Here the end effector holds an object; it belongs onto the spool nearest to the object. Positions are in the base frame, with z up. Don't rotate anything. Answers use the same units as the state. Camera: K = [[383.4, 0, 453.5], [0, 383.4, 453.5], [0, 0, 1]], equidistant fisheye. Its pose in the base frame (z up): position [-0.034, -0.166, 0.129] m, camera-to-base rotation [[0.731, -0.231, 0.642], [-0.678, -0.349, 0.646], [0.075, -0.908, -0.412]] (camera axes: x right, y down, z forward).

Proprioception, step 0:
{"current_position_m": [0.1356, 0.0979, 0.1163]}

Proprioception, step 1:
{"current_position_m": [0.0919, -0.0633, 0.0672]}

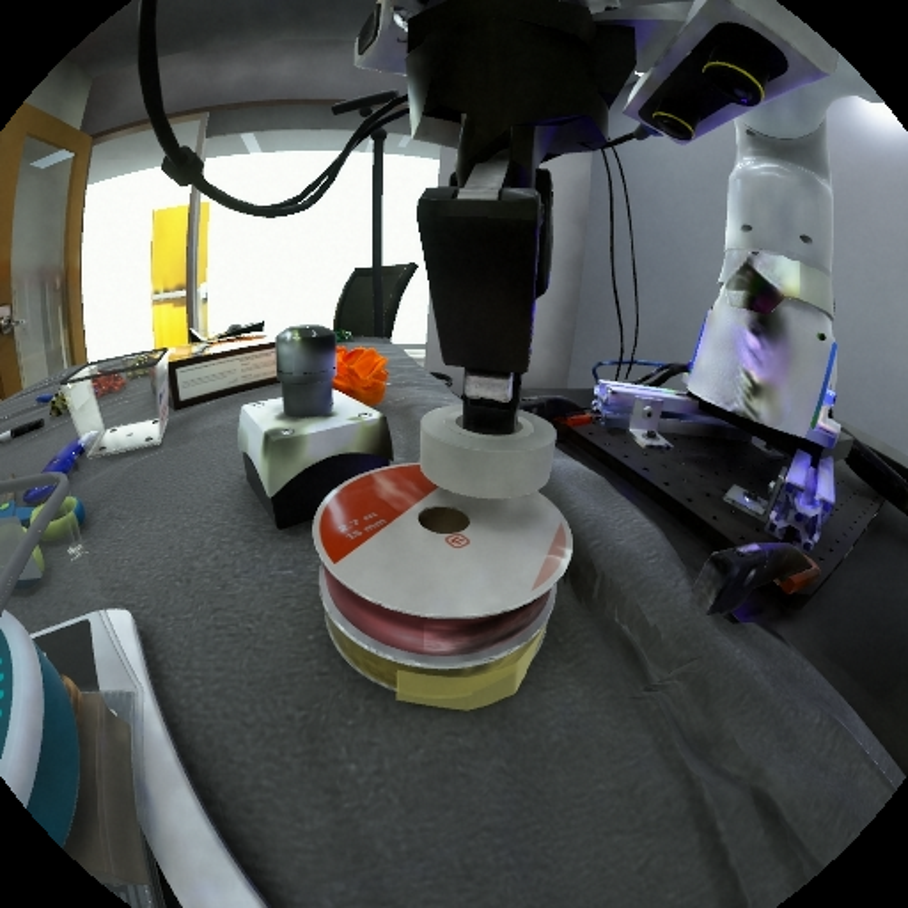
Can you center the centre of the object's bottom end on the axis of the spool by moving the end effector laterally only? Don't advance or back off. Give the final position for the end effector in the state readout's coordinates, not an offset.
[0.0656, -0.0682, 0.0672]
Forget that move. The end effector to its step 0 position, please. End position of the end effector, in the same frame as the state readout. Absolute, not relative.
[0.1356, 0.0979, 0.1163]
